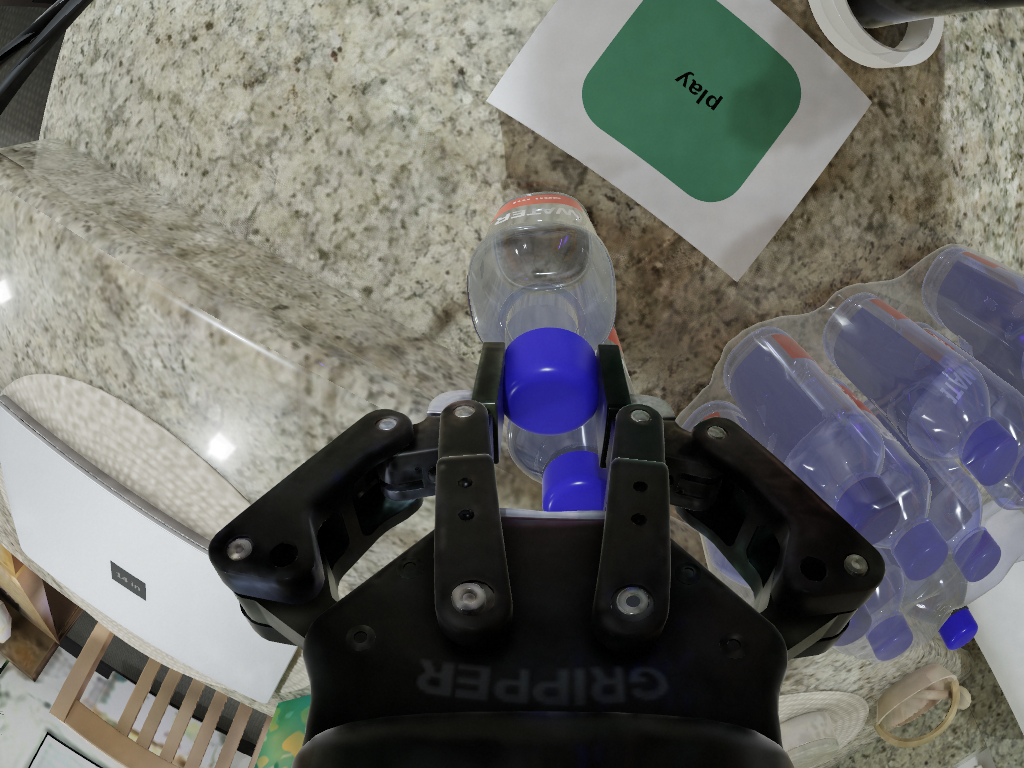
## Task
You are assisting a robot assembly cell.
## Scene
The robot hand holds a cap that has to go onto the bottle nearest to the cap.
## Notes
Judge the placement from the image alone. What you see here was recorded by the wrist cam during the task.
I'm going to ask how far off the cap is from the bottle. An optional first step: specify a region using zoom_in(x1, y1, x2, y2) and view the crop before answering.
zoom_in(430, 230, 630, 430)
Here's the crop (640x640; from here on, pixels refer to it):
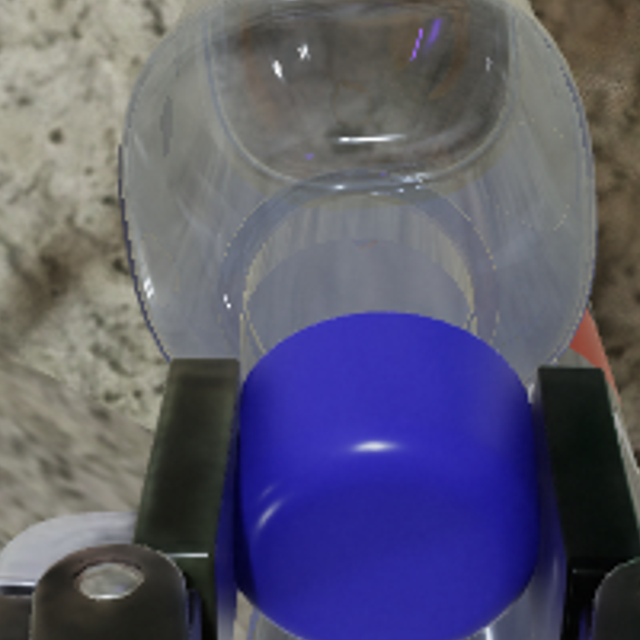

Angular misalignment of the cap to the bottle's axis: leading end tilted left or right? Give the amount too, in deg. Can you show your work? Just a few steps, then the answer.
Leading end at (382, 430)
20 mm back along its center line: (382, 570)
If it were straight, that would be at (384, 524)
The difference has a component of 1.3 px left
At about 10.78 px/mm, that's 1.3 / 10.78 = 0.1 mm
Its back end leans asin(0.1 / 20) = 0° that way
Final answer: 0 degrees

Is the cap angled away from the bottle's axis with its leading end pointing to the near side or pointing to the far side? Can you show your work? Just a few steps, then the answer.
If it were straight, the cap would be seen about 26° from end-on
It's seen about 41° from end-on
Its back end leans 41 - 26 = 15° to the far side, so its leading end points to the near side
Final answer: near side

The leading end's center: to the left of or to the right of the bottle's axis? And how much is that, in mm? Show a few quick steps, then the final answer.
Leading end at (382, 430), bottle at (357, 352)
Gap along the axis ≈ 6.5 mm
Pushed straight on, it lands at (382, 403)
Its miss has a component of 24.8 px right
Scale that way ≈ 9.5 px/mm
Offset = 24.8 / 9.5 = 2.6 mm
Final answer: 2.6 mm right

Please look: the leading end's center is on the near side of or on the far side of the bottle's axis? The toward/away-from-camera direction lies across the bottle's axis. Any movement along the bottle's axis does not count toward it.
far side

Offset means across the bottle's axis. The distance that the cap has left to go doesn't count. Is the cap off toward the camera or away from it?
away
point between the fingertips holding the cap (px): (383, 439)
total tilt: 16 degrees
